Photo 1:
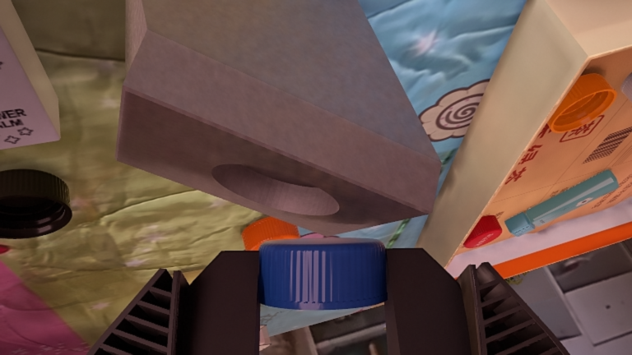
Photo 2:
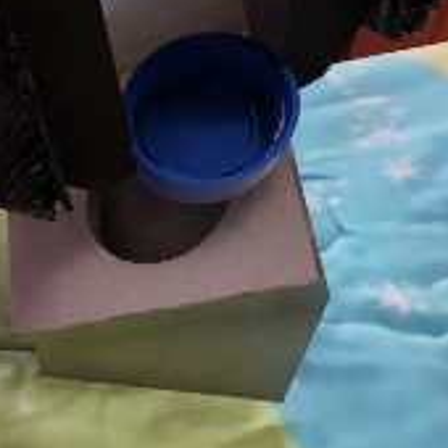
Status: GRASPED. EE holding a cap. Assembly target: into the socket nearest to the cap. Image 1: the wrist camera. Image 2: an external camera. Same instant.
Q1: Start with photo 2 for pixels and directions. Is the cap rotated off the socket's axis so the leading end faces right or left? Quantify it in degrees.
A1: left, 20°
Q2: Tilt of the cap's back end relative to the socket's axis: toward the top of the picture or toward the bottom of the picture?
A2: down
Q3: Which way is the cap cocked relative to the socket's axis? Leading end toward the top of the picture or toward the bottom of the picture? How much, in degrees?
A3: up, 7°
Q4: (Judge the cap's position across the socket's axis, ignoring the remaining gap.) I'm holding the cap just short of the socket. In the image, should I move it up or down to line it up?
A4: down
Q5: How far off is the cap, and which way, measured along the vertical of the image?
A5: 5.8 mm toward the top
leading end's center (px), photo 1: (321, 240)
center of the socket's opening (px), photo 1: (275, 192)
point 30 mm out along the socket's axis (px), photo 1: (239, 309)
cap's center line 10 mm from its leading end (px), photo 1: (322, 281)
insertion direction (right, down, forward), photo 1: [0.25, -0.91, 0.32]
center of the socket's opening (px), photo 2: (153, 194)
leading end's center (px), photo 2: (198, 137)
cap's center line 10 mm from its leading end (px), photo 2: (203, 116)
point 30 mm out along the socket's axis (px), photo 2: (101, 138)
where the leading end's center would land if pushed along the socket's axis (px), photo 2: (209, 155)
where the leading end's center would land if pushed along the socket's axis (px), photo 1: (330, 206)
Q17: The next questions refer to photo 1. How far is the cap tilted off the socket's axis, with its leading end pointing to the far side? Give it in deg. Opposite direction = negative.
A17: -14
